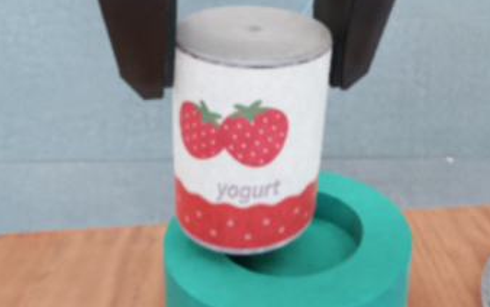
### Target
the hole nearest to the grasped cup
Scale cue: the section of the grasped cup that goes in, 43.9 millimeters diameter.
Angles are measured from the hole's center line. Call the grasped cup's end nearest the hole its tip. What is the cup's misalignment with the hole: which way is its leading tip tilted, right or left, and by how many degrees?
Left, 2.1 degrees
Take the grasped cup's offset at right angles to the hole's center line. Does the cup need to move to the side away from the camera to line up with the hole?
No
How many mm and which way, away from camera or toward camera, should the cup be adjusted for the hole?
4 mm toward the camera.
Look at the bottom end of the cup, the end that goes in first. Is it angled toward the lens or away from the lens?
away
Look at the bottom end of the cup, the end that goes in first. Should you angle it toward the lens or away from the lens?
toward
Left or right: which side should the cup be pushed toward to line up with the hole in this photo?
right
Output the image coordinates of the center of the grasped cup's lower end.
[246, 205]
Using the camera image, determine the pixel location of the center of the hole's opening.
[290, 226]
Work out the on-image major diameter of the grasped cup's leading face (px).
138 px
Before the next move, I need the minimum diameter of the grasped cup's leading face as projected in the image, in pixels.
89 px
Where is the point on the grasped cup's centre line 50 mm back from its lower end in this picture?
[252, 62]
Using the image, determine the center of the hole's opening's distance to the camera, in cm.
18.5 cm
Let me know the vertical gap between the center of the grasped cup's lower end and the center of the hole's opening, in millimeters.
6 mm
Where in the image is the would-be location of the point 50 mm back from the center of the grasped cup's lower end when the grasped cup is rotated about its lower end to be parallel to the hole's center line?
[247, 56]
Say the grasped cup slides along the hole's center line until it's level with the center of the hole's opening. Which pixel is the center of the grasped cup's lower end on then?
[246, 221]
